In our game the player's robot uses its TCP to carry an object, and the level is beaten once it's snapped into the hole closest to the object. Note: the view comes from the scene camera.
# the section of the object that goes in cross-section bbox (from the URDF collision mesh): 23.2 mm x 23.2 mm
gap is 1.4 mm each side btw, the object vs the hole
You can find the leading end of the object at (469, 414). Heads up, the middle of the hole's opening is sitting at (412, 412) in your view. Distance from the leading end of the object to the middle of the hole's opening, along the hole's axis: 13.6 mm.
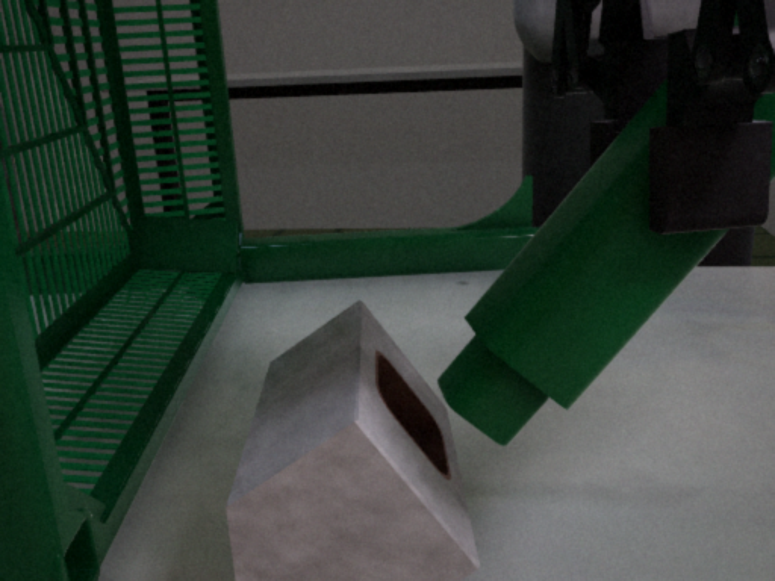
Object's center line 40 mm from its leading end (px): (601, 261)
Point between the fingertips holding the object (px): (669, 205)
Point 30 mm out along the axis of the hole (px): (522, 339)
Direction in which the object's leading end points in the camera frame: [-0.63, 0.77, 0.13]
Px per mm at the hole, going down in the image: 4.5
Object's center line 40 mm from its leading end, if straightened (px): (640, 302)
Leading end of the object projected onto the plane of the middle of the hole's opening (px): (414, 449)
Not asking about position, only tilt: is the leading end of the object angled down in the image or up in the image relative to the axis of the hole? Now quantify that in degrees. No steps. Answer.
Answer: Down, 16°
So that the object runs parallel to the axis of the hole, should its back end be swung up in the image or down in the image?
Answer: Down
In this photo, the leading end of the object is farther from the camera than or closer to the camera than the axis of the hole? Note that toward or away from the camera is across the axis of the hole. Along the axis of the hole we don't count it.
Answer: Closer
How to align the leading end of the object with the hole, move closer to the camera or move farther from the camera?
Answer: Farther
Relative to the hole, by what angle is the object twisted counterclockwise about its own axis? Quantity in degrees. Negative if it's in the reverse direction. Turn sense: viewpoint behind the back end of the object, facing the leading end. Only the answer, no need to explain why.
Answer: -1
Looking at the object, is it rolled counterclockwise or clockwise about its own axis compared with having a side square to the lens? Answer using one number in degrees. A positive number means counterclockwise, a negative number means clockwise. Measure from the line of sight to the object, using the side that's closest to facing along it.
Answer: 24
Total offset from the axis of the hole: 0.0173 m
